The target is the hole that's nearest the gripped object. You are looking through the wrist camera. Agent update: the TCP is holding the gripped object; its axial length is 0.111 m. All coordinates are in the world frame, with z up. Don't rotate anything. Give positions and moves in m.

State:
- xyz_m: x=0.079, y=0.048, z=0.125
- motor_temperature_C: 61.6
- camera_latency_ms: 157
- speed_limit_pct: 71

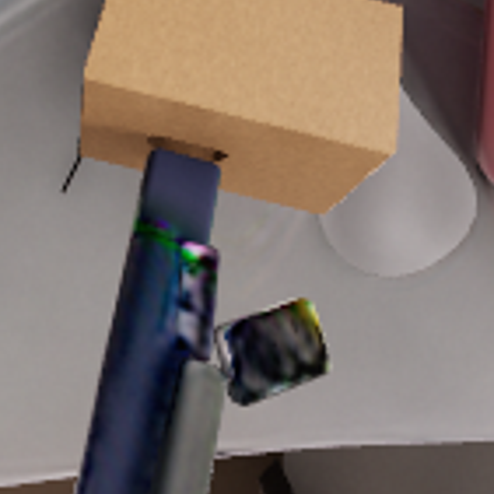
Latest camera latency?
157 ms
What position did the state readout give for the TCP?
x=0.079, y=0.048, z=0.125
